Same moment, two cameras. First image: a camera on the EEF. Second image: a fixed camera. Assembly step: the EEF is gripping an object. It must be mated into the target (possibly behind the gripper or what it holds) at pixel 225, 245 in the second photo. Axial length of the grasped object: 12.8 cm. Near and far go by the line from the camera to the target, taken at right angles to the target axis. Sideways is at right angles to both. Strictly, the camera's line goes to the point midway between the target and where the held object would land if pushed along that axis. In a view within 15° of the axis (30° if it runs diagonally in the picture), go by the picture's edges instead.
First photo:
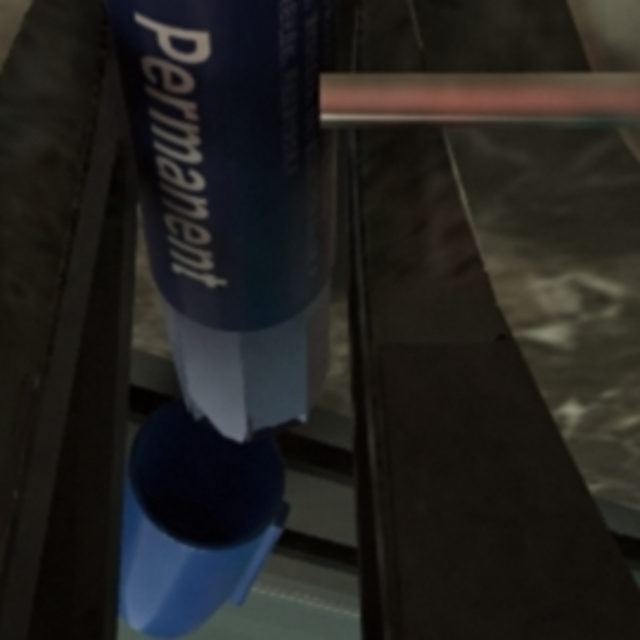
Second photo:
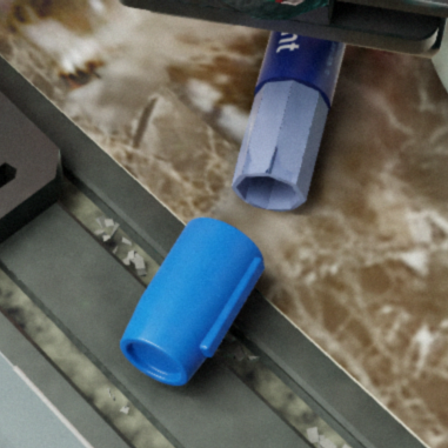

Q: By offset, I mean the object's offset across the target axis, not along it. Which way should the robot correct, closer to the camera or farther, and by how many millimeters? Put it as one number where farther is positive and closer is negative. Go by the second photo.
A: -2.7 mm
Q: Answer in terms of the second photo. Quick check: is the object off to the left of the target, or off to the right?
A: It's off to the right.
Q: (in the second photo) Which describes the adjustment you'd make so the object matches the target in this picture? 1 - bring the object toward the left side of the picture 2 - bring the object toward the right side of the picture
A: 1
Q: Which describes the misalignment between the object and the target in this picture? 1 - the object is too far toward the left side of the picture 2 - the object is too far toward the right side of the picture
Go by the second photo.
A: 2
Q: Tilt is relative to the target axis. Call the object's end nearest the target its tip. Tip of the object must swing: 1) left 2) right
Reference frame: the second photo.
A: 1
